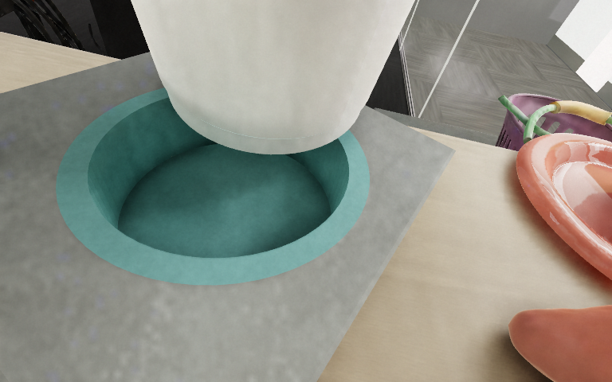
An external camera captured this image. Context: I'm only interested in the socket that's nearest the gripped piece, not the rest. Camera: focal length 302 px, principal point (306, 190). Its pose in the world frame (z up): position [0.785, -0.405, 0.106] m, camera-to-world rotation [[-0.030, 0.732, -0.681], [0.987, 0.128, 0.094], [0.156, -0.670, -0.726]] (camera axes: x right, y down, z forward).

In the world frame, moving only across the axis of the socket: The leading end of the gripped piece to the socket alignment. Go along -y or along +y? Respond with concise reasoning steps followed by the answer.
Move right ≈ -11.2 mm, along [-0.13, 0.99, 0.00]
Move to the far side ≈ -29.2 mm, along [-0.99, -0.13, 0.00]
y: -11.2 × 0.99 + -29.2 × -0.13 = -7.3 mm
Final answer: -y

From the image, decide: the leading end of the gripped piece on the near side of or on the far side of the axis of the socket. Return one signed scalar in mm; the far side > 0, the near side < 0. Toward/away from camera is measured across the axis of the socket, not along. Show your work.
Leading end at (270, 82), socket at (231, 152)
Gap along the axis ≈ 6.9 mm
Pushed straight in, it lands at (268, 100)
Its miss has a component of 54.1 px to the far side
Scale that way ≈ 1.85 px/mm
Offset = 54.1 / 1.85 = 29.2 mm
Final answer: +29.2

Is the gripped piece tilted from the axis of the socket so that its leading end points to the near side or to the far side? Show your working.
If it were straight, the gripped piece would be seen about 62° from end-on
It's seen about 52° from end-on
Its back end leans 62 - 52 = 10° to the near side, so its leading end points to the far side
Final answer: Far side

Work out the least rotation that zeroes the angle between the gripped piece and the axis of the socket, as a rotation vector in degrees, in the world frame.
[0, -10, 0]

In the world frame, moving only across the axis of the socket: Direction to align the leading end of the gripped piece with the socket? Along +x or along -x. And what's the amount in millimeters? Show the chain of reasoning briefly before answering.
Move right ≈ -11.2 mm, along [-0.13, 0.99, 0.00]
Move to the far side ≈ -29.2 mm, along [-0.99, -0.13, 0.00]
x: -11.2 × -0.13 + -29.2 × -0.99 = 30.4 mm
Final answer: 30.4 mm +x

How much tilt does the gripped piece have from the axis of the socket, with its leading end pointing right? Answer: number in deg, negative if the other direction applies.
+1

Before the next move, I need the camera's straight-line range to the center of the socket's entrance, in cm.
8.9 cm

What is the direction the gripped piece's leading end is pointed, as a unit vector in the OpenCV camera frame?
[-0.15, 0.54, 0.83]

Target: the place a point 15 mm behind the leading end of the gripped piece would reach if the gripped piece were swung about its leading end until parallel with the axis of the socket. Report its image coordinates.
(273, 36)

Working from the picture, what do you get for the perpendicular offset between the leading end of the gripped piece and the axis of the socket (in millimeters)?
31.3

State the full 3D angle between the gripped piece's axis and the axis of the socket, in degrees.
10
